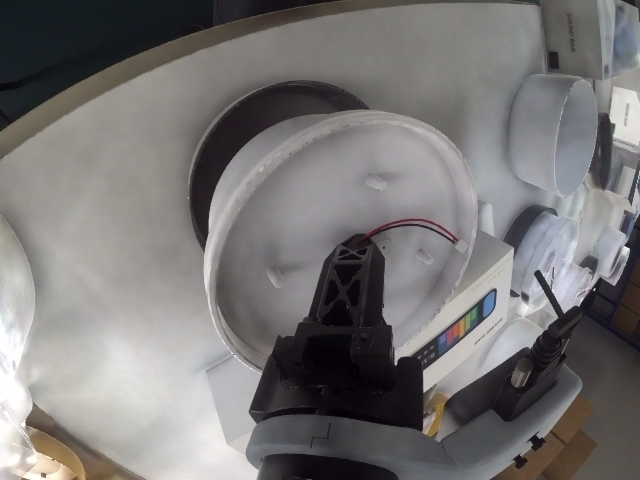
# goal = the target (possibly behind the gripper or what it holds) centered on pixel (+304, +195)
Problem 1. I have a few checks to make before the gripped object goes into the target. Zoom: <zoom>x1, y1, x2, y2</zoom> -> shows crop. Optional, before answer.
<zoom>100, 0, 490, 390</zoom>
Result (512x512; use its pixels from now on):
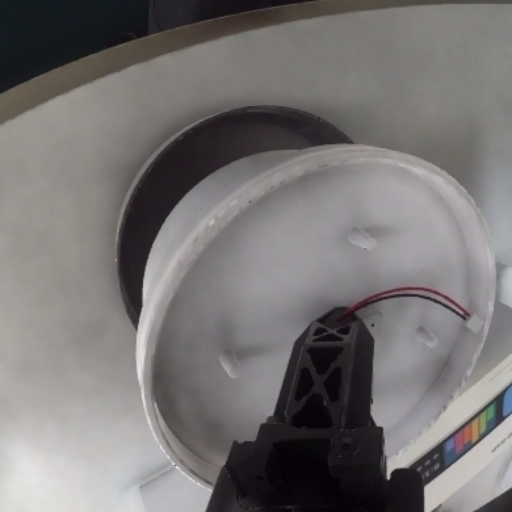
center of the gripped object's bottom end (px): (282, 289)
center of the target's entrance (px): (268, 257)
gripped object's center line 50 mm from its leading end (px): (324, 332)
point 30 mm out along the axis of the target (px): (290, 273)
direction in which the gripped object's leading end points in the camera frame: [-0.40, -0.44, 0.81]
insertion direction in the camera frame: [-0.43, -0.40, 0.81]
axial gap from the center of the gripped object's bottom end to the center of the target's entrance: 22.6 mm
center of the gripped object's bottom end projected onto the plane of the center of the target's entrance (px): (266, 276)
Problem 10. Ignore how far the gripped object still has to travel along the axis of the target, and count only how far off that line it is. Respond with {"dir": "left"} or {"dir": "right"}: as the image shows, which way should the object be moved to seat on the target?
{"dir": "right"}
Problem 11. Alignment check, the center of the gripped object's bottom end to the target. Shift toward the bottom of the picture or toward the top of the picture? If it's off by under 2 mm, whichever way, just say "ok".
up
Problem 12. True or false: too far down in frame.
True
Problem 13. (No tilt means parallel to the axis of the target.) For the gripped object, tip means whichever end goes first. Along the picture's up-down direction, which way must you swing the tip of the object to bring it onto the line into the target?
Downward
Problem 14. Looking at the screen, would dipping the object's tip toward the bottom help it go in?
Yes
